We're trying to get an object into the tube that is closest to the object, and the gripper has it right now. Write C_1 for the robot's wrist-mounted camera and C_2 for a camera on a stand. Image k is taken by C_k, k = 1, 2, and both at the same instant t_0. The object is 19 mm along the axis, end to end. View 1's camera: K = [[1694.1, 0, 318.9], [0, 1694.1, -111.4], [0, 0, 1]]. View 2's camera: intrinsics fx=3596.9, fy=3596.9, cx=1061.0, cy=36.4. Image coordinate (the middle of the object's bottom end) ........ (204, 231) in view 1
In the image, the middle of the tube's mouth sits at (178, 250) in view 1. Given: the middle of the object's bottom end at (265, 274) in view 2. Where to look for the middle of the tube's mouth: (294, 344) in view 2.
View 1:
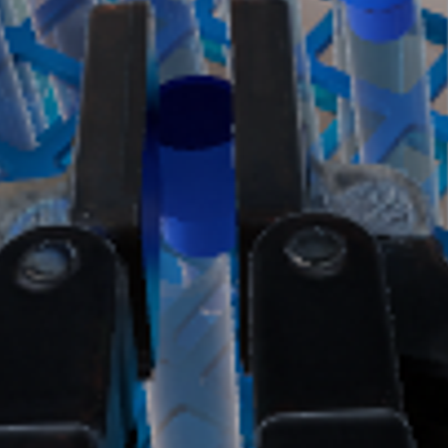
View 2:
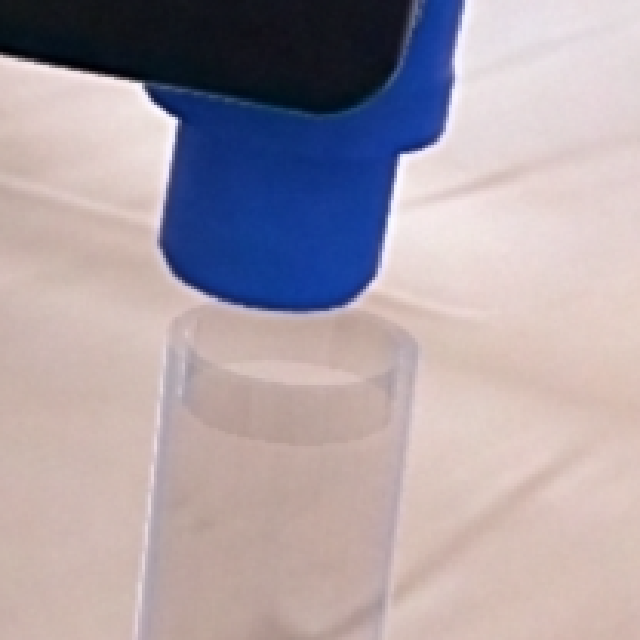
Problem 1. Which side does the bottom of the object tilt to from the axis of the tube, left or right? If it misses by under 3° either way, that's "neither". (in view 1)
neither
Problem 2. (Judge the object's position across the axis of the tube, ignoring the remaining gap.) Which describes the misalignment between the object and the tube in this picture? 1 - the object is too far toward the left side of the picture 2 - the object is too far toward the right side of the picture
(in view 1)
2
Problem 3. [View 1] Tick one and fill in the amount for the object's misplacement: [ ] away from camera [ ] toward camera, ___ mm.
Toward camera, 2 mm
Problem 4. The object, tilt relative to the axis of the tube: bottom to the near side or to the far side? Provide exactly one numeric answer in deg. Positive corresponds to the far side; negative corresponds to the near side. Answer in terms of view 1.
-3.6
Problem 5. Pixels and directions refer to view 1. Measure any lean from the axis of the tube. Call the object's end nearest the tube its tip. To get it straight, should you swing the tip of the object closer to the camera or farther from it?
farther
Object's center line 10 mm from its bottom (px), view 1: (199, 169)
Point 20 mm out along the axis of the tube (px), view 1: (167, 132)
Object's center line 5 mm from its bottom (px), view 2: (283, 172)
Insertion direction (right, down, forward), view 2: [-0.16, 0.95, 0.27]
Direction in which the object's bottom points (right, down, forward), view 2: [-0.22, 0.94, 0.26]
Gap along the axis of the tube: 5 mm
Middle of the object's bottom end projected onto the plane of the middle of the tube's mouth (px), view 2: (255, 368)
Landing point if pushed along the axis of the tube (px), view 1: (206, 257)
